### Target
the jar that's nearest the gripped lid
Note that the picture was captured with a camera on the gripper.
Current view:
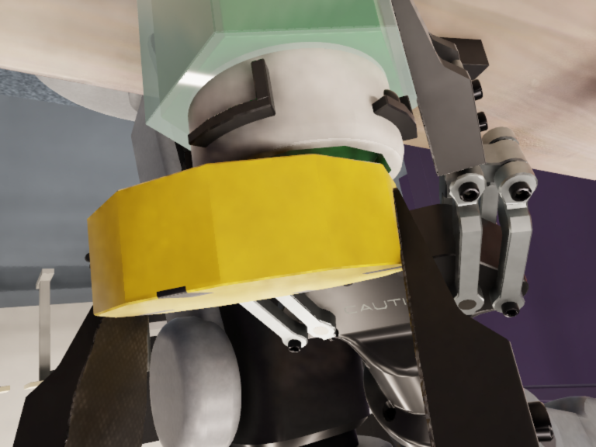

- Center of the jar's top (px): (302, 187)
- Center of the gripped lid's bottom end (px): (249, 209)
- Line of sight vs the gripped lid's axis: 76°
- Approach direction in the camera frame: [-0.16, -0.95, 0.27]
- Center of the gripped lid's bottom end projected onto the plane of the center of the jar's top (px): (247, 194)

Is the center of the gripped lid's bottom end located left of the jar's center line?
Yes

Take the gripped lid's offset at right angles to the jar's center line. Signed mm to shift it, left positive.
-12.2 mm

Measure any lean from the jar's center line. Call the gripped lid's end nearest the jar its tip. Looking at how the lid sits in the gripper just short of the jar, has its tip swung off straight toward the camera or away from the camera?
Its tip has swung 5° toward the camera.

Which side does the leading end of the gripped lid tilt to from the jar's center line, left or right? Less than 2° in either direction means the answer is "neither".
neither

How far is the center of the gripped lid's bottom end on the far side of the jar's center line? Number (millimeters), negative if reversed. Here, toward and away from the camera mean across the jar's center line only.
-0.8
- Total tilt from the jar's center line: 5°
